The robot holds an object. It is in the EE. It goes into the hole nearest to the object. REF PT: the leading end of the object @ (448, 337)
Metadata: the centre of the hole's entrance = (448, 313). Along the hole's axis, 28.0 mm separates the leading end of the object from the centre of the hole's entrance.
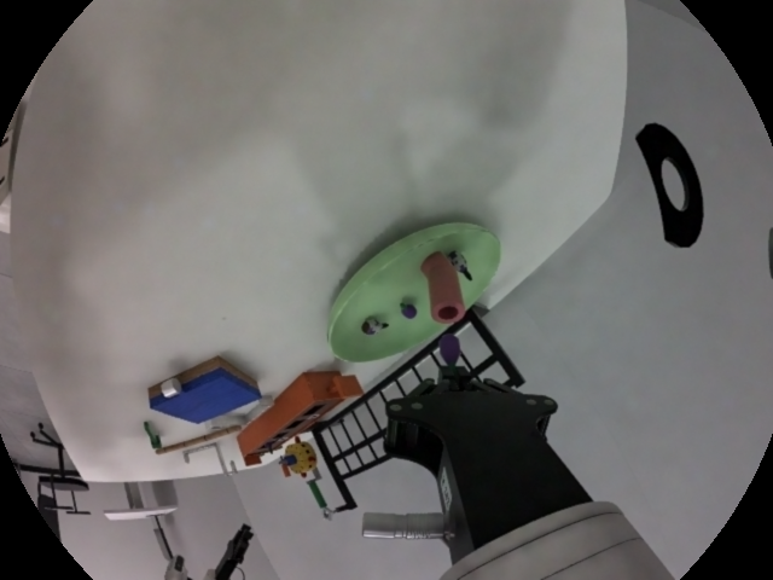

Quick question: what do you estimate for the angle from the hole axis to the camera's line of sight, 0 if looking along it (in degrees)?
51 deg
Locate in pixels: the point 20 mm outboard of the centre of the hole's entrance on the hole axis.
(450, 332)
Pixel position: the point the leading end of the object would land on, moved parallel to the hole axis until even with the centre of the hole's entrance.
(445, 309)
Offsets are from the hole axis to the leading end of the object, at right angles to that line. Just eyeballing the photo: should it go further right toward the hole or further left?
It should go further right.
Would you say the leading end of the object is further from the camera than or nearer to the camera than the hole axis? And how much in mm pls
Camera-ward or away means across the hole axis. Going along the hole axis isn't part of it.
Nearer, 5 mm
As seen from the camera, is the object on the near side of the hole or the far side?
near
